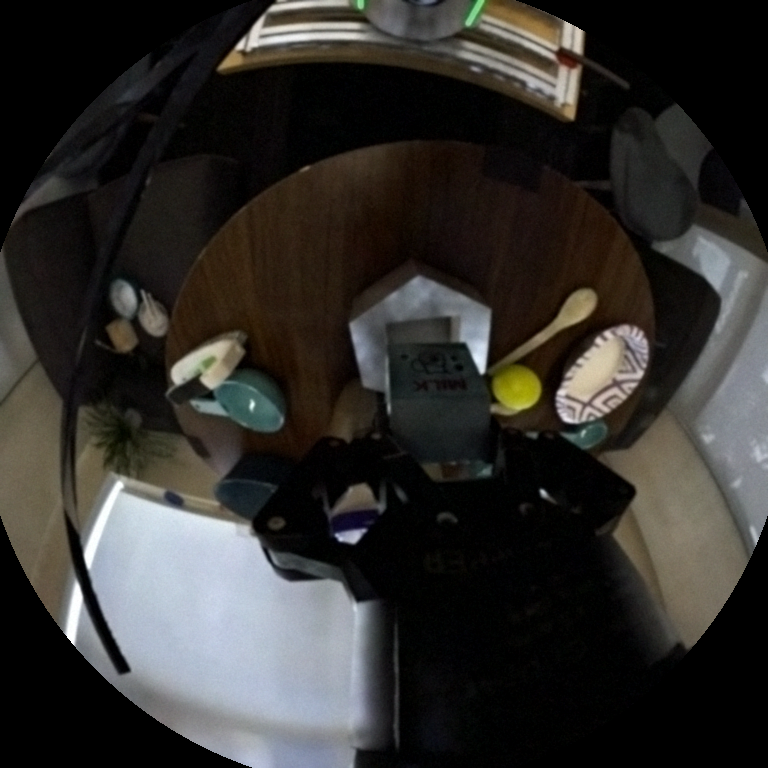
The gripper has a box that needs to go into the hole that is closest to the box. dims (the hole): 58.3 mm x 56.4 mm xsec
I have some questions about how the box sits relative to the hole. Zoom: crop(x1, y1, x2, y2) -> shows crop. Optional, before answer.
crop(310, 260, 570, 520)
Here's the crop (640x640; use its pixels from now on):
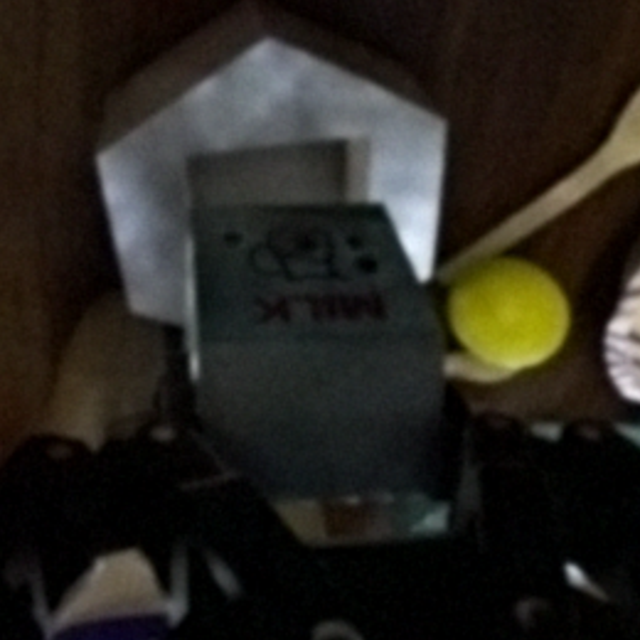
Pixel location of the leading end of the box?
[279, 275]
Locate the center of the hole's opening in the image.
[280, 221]
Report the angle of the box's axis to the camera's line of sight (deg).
39
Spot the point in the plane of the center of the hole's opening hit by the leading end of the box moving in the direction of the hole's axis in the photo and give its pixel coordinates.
[265, 212]
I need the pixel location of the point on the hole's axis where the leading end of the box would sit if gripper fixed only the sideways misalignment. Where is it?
[296, 285]
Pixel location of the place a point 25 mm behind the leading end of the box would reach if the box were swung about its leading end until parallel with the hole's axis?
[293, 337]
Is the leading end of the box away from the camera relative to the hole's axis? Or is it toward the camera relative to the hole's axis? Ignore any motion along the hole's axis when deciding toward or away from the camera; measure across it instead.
toward
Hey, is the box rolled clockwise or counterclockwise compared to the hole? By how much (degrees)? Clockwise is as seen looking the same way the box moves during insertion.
7° clockwise
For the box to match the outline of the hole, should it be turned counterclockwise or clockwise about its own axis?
counterclockwise
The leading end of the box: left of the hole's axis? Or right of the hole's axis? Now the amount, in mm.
4.1 mm left
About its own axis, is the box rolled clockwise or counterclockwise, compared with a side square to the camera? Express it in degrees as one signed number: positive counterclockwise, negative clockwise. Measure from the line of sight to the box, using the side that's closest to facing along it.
-15
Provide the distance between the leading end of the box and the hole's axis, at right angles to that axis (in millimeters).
6.3
